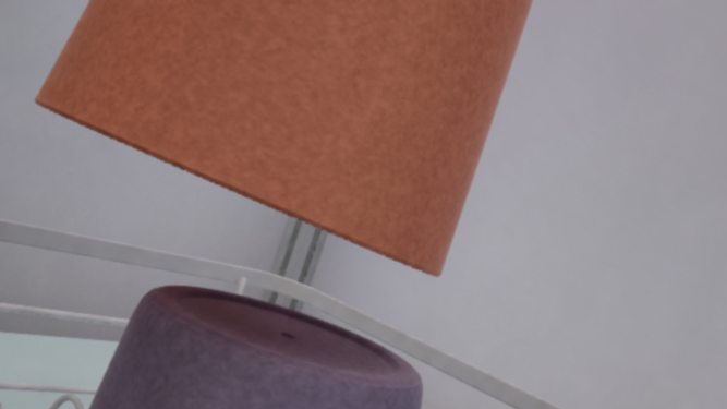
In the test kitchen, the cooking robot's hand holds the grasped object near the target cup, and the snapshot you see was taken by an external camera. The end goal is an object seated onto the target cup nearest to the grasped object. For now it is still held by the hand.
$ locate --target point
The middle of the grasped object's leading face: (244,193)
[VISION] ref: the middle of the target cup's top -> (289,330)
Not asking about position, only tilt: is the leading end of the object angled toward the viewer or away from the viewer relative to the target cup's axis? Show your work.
If it were straight, the object would be seen about 86° from end-on
It's seen about 89° from end-on
Its tail end leans 89 - 86 = 3° away from the viewer, so its leading end points toward the viewer
=> toward
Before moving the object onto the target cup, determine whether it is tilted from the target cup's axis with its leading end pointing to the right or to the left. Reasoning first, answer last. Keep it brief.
Leading end at (244,193)
30 mm back along its center line: (302,59)
If it were straight, that would be at (290,53)
The difference has a component of 13.1 px to the right
At about 4.97 px/mm, that's 13.1 / 4.97 = 2.6 mm
Its tail end leans asin(2.6 / 30) = 5° that way, so its leading end points to the left
=> left
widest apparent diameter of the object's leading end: 441 px
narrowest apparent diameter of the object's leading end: 5 px
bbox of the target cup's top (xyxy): [149, 282, 423, 384]
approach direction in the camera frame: [-0.32, 0.94, 0.05]
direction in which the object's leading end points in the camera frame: [-0.40, 0.92, -0.02]
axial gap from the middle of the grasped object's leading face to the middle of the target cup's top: 23.9 mm
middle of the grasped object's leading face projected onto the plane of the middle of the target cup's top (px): (207,303)
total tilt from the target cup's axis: 6°
